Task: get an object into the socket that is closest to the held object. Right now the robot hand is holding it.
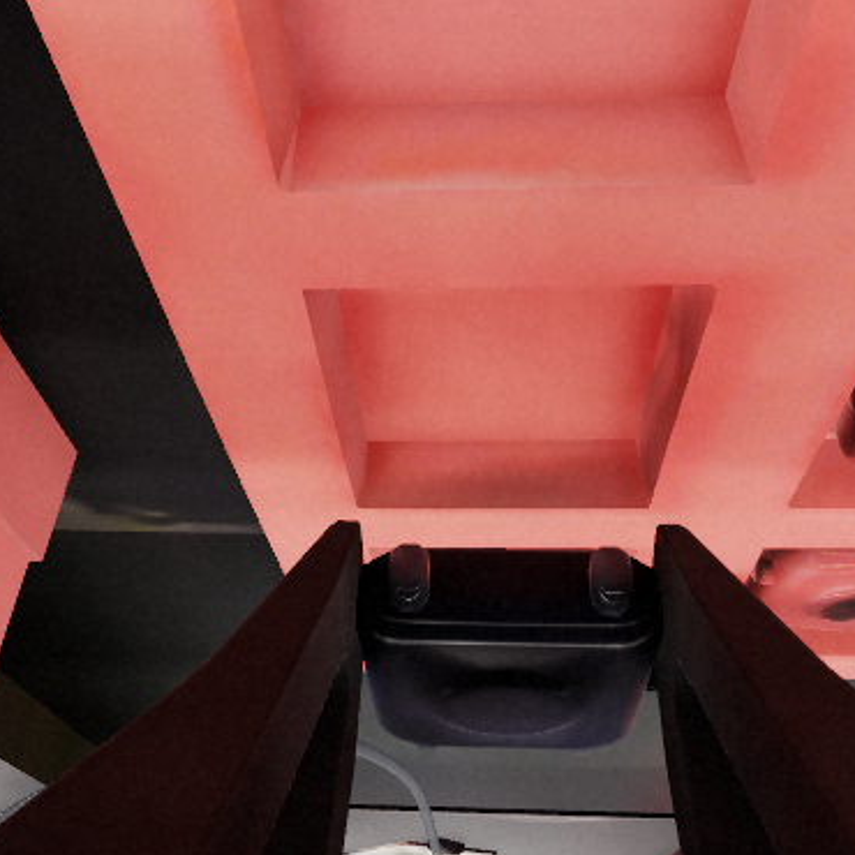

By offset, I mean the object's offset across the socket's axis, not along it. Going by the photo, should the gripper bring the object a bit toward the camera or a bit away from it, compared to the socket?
A bit toward the camera, 4 mm.
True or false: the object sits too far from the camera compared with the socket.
True
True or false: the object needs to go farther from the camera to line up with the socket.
False
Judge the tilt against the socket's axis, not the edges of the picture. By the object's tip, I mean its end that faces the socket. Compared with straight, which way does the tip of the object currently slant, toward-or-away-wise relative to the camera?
Away from the camera
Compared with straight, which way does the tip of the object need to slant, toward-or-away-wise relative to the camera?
Toward the camera
